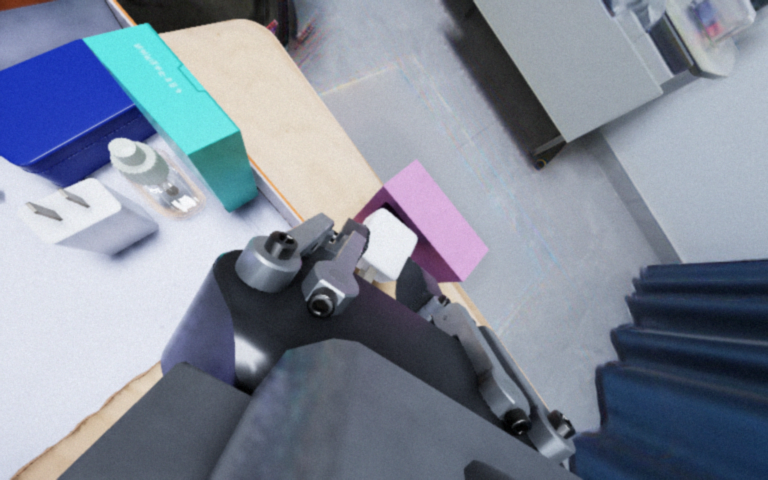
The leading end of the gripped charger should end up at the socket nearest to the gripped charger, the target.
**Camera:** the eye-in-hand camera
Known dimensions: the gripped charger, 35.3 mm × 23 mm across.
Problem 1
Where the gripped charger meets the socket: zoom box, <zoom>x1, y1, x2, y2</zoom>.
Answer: <zoom>320, 150, 460, 290</zoom>
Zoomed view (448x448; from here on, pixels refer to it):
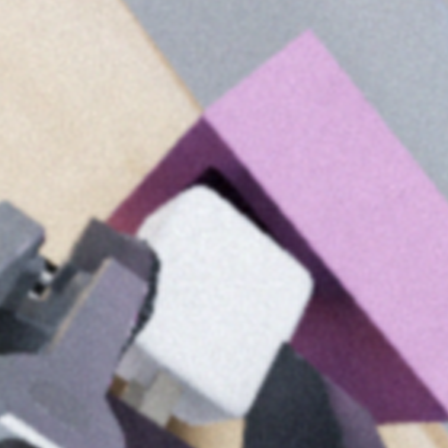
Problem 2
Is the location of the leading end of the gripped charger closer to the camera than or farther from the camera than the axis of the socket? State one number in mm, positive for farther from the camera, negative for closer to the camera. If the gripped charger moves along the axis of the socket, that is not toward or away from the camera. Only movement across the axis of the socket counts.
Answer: -10.8
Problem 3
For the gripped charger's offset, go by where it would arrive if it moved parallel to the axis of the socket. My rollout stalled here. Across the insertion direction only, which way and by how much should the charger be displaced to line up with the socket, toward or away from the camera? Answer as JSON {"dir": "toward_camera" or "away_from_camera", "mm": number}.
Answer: {"dir": "away_from_camera", "mm": 10.8}
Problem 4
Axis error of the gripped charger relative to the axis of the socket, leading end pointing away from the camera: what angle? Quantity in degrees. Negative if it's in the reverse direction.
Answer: +6
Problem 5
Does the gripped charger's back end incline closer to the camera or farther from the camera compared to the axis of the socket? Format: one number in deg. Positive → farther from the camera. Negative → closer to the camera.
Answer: -6
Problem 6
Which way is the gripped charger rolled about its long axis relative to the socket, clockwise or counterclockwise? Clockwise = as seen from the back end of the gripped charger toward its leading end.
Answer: Clockwise
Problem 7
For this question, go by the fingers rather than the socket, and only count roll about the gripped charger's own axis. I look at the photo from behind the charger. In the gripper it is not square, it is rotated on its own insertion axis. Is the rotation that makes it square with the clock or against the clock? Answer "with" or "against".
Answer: against
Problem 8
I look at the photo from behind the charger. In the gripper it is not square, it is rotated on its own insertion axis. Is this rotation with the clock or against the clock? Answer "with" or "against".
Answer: with
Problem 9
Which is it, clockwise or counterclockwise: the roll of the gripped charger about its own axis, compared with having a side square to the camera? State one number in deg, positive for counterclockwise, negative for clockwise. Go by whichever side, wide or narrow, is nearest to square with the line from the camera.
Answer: -20
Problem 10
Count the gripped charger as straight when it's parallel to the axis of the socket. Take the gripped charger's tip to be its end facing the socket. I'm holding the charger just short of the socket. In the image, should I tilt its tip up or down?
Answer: Down
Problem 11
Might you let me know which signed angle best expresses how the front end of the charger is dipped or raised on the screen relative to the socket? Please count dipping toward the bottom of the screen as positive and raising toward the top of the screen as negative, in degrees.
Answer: -16°
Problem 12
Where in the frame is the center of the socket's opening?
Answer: [244, 242]
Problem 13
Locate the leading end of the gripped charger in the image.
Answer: [235, 240]
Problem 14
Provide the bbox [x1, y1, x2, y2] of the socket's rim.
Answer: [174, 161, 322, 312]
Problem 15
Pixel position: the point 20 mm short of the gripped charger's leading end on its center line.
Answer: [196, 312]
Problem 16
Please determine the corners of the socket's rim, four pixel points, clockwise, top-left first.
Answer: [174, 196], [213, 161], [322, 293], [271, 312]
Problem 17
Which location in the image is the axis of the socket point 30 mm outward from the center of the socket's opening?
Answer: [155, 323]
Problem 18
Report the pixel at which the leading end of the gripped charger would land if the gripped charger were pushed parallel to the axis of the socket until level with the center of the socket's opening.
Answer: [256, 221]
